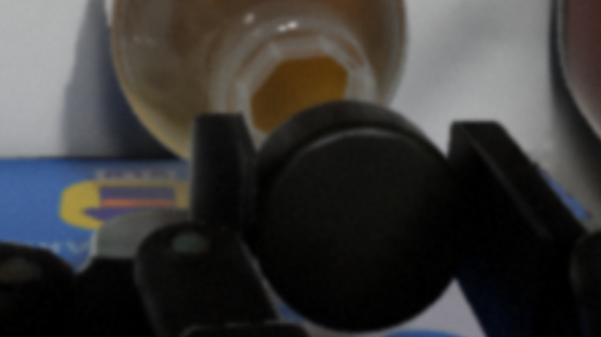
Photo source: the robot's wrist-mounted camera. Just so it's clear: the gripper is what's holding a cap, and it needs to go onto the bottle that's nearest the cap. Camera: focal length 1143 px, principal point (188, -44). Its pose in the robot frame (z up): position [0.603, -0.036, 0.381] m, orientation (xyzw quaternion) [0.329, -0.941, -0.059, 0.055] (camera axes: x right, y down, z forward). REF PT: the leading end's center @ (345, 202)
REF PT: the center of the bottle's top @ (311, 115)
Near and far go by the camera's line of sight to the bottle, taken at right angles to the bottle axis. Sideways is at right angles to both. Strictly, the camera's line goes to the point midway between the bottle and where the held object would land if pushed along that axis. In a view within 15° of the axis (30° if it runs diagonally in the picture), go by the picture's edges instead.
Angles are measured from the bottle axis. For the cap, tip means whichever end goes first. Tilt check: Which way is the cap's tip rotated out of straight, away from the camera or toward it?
The tip is rotated 5° away from the camera.

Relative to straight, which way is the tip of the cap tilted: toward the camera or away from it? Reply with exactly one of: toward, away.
away

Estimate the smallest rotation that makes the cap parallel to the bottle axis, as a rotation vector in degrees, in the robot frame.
[-3, -4, 0]

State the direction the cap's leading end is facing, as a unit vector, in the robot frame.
[-0.07, 0.05, -1.00]

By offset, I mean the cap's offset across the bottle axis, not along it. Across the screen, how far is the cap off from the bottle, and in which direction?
2.1 mm to the left

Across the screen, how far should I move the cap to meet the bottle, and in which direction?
2.1 mm to the right

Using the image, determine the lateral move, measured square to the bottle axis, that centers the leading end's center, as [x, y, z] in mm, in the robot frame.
[1.8, -2.9, 0.0]

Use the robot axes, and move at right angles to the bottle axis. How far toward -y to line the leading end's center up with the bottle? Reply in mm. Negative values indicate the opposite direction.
2.9

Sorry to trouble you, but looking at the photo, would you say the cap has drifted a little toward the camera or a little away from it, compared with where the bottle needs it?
away

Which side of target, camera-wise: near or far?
Far.

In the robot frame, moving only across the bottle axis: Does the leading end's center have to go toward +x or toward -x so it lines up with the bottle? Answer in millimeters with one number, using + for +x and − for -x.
1.8
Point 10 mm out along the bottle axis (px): (321, 133)
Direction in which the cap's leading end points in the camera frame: [-0.04, -0.07, 1.00]
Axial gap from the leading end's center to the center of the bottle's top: 32.1 mm
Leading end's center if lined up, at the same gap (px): (349, 179)
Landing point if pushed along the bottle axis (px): (308, 135)
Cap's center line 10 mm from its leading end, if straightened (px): (360, 228)
